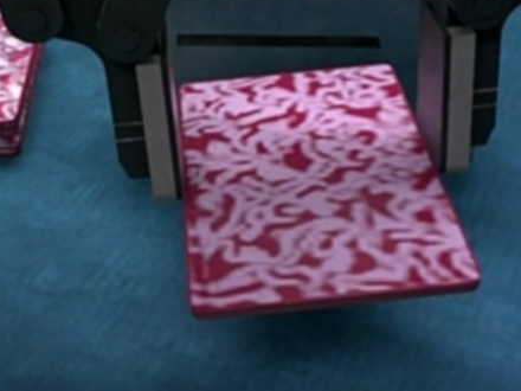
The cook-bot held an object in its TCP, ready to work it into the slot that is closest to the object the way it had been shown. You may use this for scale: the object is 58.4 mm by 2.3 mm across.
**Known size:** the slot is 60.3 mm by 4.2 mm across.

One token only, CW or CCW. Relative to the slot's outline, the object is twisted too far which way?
CCW

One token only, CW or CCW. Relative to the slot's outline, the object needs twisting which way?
CW

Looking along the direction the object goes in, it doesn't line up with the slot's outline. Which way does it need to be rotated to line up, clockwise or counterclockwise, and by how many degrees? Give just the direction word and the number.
clockwise 5

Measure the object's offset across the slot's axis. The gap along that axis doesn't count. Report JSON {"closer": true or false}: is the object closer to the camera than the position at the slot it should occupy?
{"closer": true}

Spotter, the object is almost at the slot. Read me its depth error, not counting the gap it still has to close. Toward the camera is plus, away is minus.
+2.9 mm

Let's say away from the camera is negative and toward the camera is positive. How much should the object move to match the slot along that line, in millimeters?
-2.9 mm

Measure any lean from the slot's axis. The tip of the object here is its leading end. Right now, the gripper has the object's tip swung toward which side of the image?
Left

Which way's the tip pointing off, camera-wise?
Away from the camera.

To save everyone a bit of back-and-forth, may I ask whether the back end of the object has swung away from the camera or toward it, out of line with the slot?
Toward
